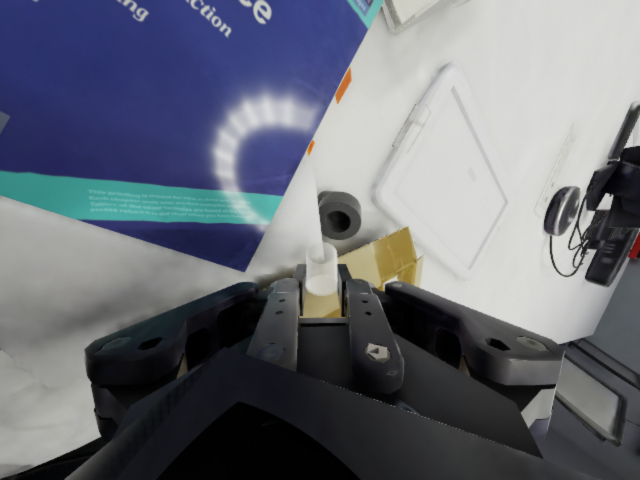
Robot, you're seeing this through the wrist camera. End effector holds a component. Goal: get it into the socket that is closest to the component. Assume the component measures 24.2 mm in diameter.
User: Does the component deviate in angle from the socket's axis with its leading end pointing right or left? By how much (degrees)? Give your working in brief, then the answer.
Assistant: Leading end at (321, 253)
30 mm back along its center line: (322, 283)
If it were straight, that would be at (314, 283)
The difference has a component of 7.2 px right
At about 1.48 px/mm, that's 7.2 / 1.48 = 4.9 mm
Its back end leans asin(4.9 / 30) = 9° that way, so its leading end points left
Final answer: left, 9 degrees
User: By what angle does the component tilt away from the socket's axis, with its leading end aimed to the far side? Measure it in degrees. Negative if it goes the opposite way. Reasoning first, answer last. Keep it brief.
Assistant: Leading end at (321, 253)
30 mm back along its center line: (322, 283)
If it were straight, that would be at (314, 283)
The difference has a component of 1.0 px to the near side
At about 0.92 px/mm, that's 1.0 / 0.92 = 1.1 mm
Its back end leans asin(1.1 / 30) = 2° that way, so its leading end points to the far side
Final answer: 2
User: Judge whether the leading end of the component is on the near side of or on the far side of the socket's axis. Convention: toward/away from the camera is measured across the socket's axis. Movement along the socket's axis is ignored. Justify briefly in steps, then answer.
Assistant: Leading end at (321, 253), socket at (337, 222)
Gap along the axis ≈ 52.8 mm
Pushed straight in, it lands at (330, 217)
Its miss has a component of 2.8 px to the near side
Scale that way ≈ 0.84 px/mm
Offset = 2.8 / 0.84 = 3.3 mm
Final answer: near side
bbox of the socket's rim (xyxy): [324, 211, 350, 232]
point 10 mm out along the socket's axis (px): (336, 227)
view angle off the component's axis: 42 degrees
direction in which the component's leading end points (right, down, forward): [0.00, -0.62, 0.78]
